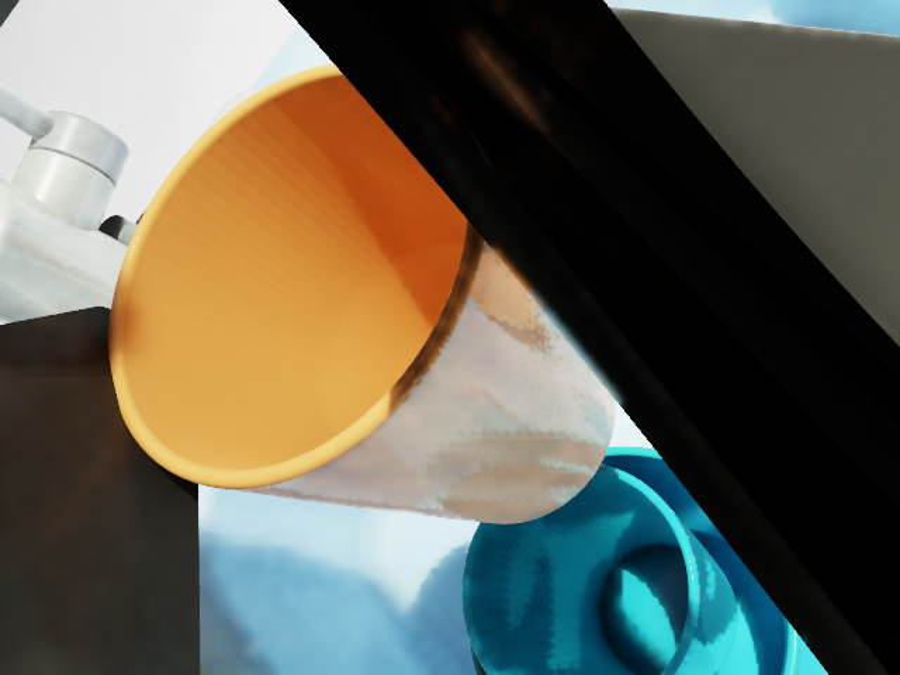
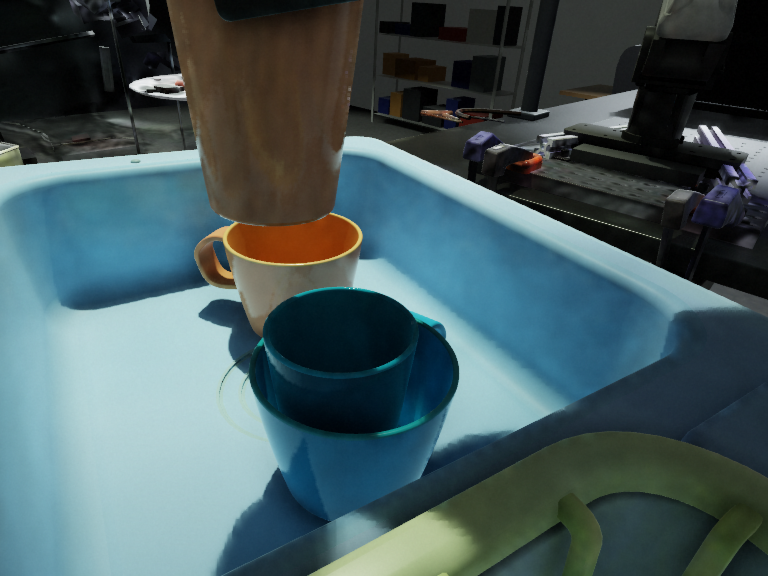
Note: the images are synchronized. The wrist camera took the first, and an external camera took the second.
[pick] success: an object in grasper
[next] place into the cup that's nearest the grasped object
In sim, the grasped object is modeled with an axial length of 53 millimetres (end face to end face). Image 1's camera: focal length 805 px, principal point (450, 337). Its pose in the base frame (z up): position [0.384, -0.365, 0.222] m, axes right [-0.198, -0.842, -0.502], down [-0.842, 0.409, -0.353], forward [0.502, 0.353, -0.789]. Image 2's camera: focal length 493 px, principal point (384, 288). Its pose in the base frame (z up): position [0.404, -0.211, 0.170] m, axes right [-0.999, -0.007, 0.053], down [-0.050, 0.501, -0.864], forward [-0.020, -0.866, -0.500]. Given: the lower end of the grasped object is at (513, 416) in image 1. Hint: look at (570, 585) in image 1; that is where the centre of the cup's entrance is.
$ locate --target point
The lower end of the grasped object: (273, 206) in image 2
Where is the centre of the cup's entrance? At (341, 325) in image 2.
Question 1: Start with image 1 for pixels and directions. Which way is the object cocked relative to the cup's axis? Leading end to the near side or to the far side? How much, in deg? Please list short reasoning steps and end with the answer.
Leading end at (513, 416)
50 mm back along its center line: (291, 268)
If it were straight, that would be at (274, 267)
The difference has a component of 15.4 px to the near side
At about 7.31 px/mm, that's 15.4 / 7.31 = 2.1 mm
Its tail end leans asin(2.1 / 50) = 2° that way, so its leading end points to the far side
Answer: far side, 2°
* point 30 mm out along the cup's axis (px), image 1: (483, 560)
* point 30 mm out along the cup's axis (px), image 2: (343, 219)
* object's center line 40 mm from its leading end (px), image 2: (268, 25)
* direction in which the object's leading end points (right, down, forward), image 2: [-0.08, 0.88, 0.47]
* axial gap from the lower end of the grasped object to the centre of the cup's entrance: 28.9 mm
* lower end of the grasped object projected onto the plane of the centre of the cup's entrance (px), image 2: (279, 303)
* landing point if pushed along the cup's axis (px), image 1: (588, 463)

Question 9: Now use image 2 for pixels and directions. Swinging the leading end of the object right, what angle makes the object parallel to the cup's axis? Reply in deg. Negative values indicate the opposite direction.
2
